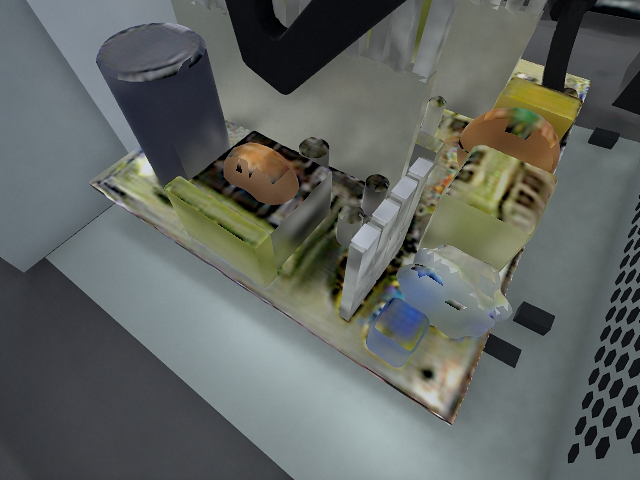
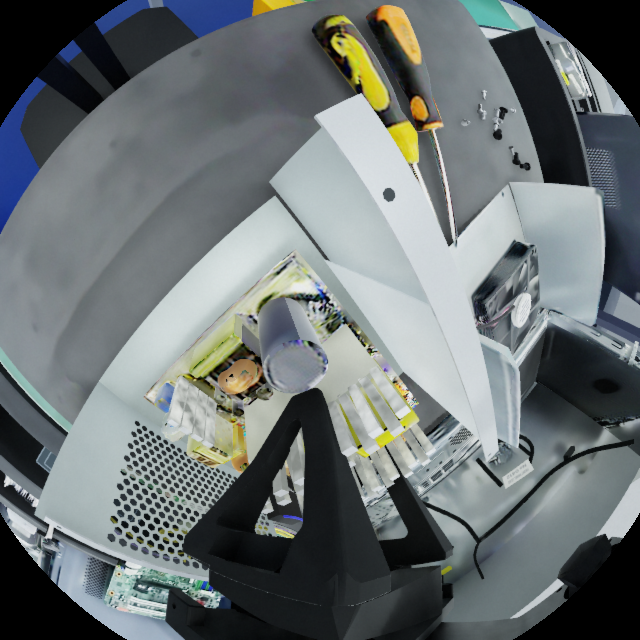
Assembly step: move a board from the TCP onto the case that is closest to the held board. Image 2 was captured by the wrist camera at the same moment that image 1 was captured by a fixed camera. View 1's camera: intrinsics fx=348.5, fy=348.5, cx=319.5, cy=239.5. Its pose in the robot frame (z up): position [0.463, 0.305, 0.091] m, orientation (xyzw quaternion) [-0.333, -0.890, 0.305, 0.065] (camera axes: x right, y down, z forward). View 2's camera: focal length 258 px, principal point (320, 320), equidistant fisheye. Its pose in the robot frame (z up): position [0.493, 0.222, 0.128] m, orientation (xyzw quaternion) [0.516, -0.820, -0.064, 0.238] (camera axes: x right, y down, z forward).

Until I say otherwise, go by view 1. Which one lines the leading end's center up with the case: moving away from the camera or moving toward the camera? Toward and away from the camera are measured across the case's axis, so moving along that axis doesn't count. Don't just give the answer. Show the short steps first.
View 1: leading end at (373, 129), case at (352, 198)
View 2: leading end at (298, 407), case at (261, 383)
Let g be the gap along the axis, d the offset away from view 1's camera, and s the offset to the right in view 1
s ≈ 6.2 mm
In view 1 it looks 23.0 mm out along the axis: 0.68 g + 0.74 d - 0.03 s = 23.0
In view 2 it looks 17.2 mm across the axis (right is positive): 0.89 d - 0.45 s = 17.2
Solving: g = 9.7 mm, d = 22.5 mm
So: toward
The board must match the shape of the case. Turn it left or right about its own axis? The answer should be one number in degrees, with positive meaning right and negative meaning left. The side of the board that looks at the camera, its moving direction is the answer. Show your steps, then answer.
Across its leading end, its midline runs from (246, 75) to (541, 200)
Matched to the case, that would run from (249, 73) to (540, 204)
So it's rolled about 2° right
So: -2
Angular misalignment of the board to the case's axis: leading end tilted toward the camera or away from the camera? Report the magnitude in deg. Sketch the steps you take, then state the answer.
Leading end at (373, 129)
30 mm back along its center line: (388, 35)
If it were straight, that would be at (377, 34)
The difference has a component of 1.8 px toward the camera
At about 1.77 px/mm, that's 1.8 / 1.77 = 1.0 mm
Its rear end leans asin(1.0 / 30) = 2° that way, so its leading end points away from the camera
So: away, 2°
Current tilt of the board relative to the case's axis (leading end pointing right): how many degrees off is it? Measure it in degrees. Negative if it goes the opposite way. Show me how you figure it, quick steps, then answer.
Leading end at (373, 129)
30 mm back along its center line: (388, 35)
If it were straight, that would be at (377, 34)
The difference has a component of 11.8 px right
At about 3.84 px/mm, that's 11.8 / 3.84 = 3.1 mm
Its rear end leans asin(3.1 / 30) = 6° that way, so its leading end points left
So: -6
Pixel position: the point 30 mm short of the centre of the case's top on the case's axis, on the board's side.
(351, 118)
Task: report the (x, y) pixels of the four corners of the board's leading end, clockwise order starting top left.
(90, 186), (341, 7), (588, 85), (450, 425)
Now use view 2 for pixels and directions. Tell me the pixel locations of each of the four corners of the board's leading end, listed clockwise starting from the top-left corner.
(143, 395), (295, 248), (417, 401), (302, 479)
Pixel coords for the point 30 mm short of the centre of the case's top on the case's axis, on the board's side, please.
(270, 418)
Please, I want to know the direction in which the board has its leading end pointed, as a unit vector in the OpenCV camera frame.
[-0.26, -0.43, 0.86]
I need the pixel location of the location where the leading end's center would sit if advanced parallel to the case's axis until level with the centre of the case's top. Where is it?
(294, 397)
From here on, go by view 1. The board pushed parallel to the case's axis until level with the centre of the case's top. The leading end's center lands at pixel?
(372, 152)
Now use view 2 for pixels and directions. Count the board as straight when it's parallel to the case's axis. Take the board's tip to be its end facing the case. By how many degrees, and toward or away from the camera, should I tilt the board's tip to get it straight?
4 degrees, away from the camera.
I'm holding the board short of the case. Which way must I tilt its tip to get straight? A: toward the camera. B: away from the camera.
B
